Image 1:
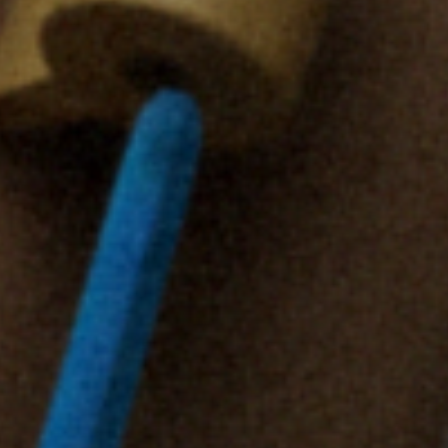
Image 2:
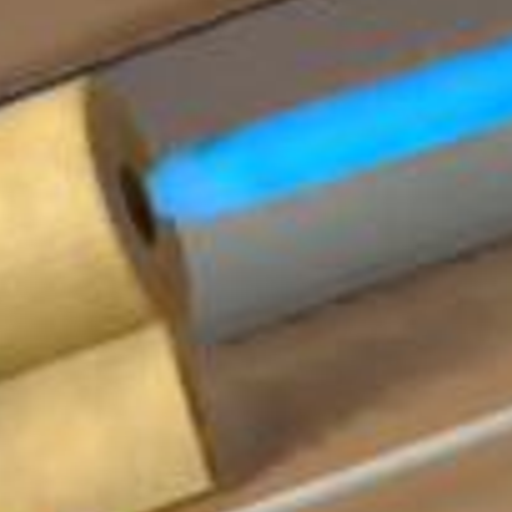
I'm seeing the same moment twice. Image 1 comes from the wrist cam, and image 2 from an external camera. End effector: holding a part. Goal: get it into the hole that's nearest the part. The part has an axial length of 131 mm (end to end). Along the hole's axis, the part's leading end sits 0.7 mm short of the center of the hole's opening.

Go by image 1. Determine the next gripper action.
Swing the part's rear end 5° left and 5° toward the camera, pivoting on its leading end. Shift the part 1.9 mm left. Then guide it straight in.
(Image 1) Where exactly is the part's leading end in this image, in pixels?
(178, 97)
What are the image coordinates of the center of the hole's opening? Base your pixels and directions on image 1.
(160, 79)
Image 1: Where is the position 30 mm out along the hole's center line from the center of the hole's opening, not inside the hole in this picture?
(27, 411)
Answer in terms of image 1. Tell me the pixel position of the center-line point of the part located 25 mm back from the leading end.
(95, 390)
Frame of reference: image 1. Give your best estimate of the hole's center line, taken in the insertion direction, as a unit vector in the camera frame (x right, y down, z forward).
[0.37, -0.80, 0.48]
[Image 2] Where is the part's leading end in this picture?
(150, 195)
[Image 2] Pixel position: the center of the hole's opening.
(137, 204)
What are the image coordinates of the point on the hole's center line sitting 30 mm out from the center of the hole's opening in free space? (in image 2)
(499, 69)
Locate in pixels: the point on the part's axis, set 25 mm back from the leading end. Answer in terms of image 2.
(460, 95)
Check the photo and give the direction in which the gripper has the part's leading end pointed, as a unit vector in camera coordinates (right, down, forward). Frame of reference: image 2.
[-0.95, 0.31, 0.10]
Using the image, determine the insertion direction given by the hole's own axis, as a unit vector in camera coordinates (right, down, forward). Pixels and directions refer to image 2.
[-0.92, 0.34, 0.21]
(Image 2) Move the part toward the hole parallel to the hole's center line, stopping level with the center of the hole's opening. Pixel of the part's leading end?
(141, 198)
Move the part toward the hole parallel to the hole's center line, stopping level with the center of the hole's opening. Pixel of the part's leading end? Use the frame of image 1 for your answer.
(181, 89)
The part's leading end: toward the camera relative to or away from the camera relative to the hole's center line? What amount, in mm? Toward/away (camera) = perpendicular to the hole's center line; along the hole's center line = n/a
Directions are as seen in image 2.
Away, 1.9 mm
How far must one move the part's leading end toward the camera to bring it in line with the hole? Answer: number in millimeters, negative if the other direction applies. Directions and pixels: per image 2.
1.9
